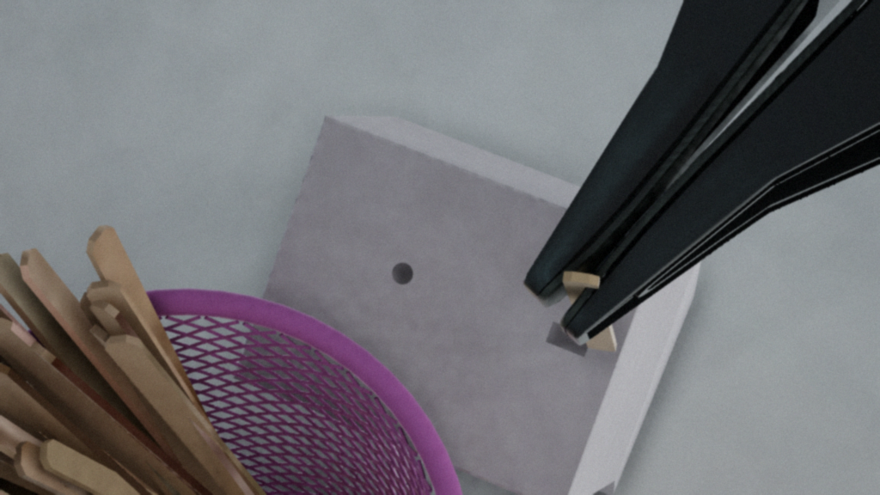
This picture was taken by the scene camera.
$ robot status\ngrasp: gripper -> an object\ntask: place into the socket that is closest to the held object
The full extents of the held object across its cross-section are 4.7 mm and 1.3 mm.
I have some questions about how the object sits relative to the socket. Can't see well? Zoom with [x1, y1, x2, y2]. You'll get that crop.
[500, 230, 700, 430]
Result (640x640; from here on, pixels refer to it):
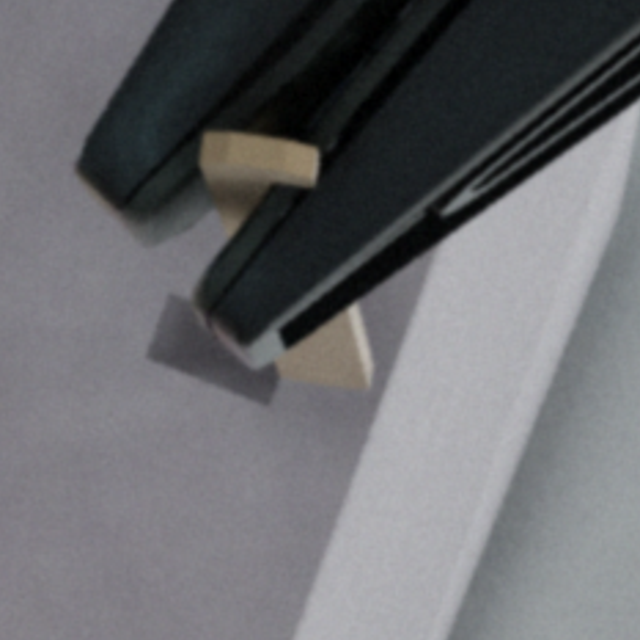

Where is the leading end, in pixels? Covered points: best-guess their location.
[327, 372]

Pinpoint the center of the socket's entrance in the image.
[219, 349]

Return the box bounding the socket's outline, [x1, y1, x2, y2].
[145, 291, 293, 406]

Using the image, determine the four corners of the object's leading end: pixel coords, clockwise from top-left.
[284, 354], [373, 366], [370, 391], [280, 378]

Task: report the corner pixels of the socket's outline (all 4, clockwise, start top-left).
[169, 291], [293, 340], [269, 406], [145, 357]

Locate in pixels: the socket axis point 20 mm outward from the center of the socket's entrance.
[139, 376]

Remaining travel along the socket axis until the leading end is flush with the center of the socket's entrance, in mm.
Hard to tell when looking along the axis: roughly 0 to 26 mm. A look from the side would help.

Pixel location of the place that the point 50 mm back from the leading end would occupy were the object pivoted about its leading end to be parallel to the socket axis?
[124, 449]

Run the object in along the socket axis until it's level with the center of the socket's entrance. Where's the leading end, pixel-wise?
[347, 365]

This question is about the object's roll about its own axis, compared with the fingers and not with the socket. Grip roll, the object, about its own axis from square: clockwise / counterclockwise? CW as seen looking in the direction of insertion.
Counterclockwise

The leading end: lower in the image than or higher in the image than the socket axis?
Lower

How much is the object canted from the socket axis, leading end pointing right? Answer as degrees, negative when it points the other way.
-9

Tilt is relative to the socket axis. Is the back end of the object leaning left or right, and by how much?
Right, 9°

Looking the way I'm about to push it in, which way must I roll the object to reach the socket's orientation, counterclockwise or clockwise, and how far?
Clockwise, 13°.

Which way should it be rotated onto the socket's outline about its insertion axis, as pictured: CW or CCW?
CW

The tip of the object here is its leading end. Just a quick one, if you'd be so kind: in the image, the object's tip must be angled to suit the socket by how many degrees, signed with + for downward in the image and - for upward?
-9°

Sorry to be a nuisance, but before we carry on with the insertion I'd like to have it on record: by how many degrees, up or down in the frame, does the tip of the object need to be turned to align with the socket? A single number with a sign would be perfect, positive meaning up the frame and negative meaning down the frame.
+9°

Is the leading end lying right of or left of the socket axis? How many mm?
Right, 7 mm

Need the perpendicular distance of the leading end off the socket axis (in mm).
7 mm
